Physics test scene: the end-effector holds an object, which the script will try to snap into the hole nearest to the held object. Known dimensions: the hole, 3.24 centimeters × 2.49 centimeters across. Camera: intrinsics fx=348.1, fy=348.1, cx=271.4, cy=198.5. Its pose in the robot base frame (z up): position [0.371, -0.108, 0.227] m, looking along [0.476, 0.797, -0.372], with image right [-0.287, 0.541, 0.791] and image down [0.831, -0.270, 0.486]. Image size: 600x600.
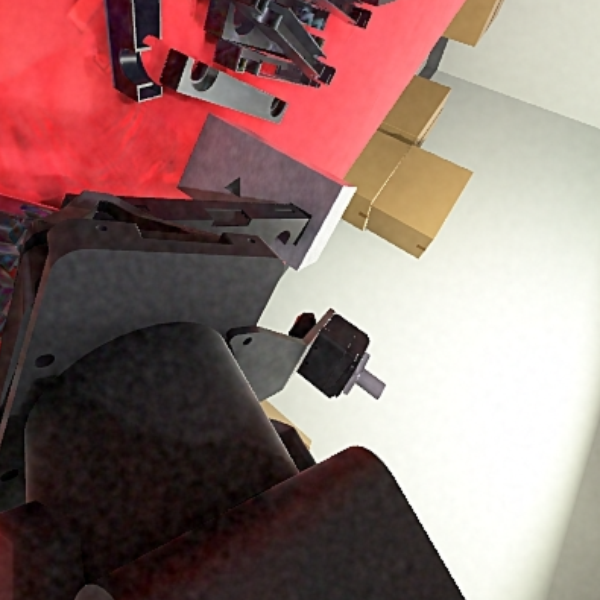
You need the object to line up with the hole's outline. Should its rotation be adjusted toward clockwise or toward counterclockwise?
It should be adjusted toward counterclockwise.
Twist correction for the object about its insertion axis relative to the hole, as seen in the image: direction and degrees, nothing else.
counterclockwise 6°
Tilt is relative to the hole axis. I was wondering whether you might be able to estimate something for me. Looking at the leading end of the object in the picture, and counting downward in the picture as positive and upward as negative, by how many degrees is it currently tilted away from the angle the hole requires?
+5°
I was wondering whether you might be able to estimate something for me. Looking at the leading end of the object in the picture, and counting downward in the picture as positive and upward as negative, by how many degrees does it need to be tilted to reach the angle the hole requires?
-5°
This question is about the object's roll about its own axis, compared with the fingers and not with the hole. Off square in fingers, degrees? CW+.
+6°
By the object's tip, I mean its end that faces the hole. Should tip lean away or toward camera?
away
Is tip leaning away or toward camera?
toward
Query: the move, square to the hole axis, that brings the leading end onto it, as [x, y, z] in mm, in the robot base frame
[1.1, -0.4, -1.5]
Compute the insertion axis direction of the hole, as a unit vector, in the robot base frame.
[0.30, 0.95, 0.00]
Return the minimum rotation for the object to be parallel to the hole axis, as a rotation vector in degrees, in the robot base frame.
[-11, 3, -3]
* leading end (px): (292, 224)
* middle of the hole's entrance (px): (293, 224)
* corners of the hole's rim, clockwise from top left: (289, 202), (312, 215), (296, 246), (274, 232)
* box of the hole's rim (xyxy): [274, 202, 312, 246]
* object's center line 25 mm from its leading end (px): (276, 224)
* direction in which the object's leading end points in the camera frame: [0.59, 0.04, 0.80]
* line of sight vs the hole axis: 22°
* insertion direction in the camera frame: [0.43, -0.01, 0.90]
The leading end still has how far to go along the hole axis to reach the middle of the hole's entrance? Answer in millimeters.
Hard to tell at this size: probably 0 to 20 mm. A closer look would help.
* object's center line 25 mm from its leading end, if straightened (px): (281, 226)
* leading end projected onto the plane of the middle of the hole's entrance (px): (294, 223)
